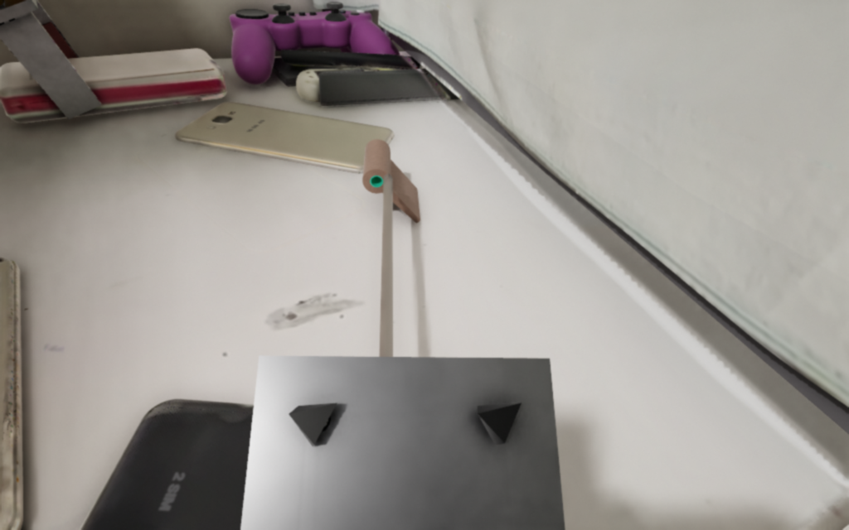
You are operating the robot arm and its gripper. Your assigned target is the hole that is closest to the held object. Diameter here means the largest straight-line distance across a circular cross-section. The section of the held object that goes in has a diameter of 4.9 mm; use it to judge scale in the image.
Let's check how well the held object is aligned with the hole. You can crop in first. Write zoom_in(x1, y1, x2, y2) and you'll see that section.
zoom_in(340, 130, 440, 230)
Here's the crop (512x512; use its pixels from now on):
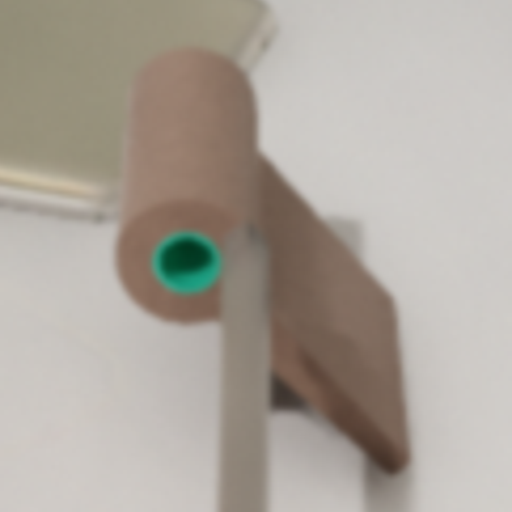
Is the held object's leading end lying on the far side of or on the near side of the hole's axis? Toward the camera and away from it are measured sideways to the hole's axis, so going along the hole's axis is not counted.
Near side
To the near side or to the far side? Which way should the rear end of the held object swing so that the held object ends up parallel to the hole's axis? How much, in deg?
0.0 degrees
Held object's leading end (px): [246, 222]
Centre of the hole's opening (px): [187, 262]
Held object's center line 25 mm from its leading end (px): [245, 341]
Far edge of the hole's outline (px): [187, 287]
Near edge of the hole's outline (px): [187, 237]
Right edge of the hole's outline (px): [215, 263]
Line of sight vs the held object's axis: 28.3 degrees
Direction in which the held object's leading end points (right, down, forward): [-0.05, -0.63, 0.77]
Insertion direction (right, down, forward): [-0.06, -0.63, 0.77]
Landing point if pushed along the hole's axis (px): [246, 216]
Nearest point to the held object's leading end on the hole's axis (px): [187, 269]
